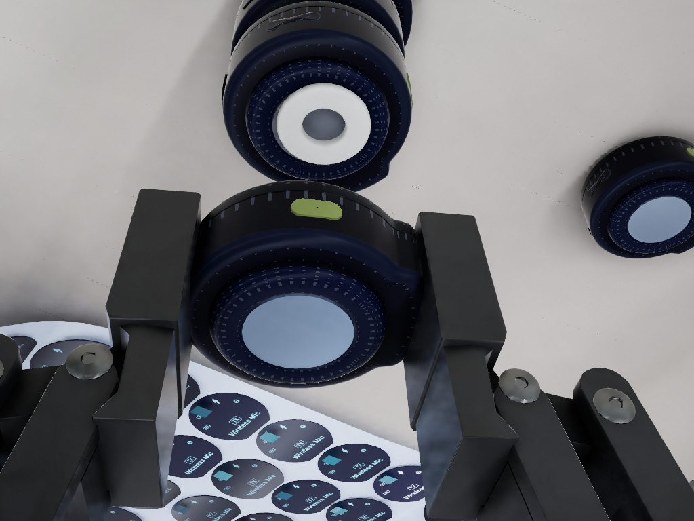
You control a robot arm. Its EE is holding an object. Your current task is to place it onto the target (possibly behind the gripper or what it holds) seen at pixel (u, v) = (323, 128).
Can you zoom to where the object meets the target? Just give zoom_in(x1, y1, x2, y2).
zoom_in(80, 20, 460, 400)
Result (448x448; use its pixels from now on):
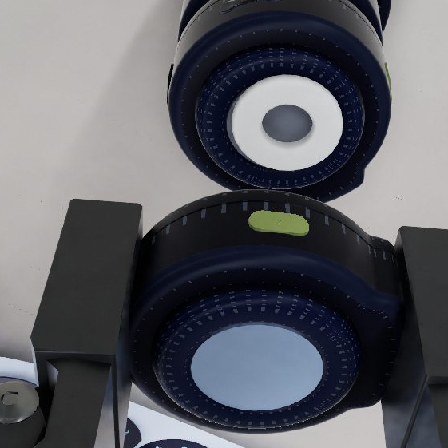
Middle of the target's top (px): (287, 128)
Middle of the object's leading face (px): (266, 288)
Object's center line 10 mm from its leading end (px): (266, 354)
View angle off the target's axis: 35°
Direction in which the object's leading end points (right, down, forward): [-0.04, -0.70, 0.71]
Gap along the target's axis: 22.8 mm
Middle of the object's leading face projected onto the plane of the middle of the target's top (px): (269, 166)
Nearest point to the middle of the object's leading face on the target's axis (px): (287, 249)

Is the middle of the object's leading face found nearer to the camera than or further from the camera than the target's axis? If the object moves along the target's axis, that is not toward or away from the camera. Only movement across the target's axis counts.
Further

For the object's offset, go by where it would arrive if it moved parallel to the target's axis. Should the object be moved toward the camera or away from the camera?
toward the camera

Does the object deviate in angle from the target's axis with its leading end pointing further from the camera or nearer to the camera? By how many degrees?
0°

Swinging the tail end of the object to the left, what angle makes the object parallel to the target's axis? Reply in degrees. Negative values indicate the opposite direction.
+1
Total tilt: 1°
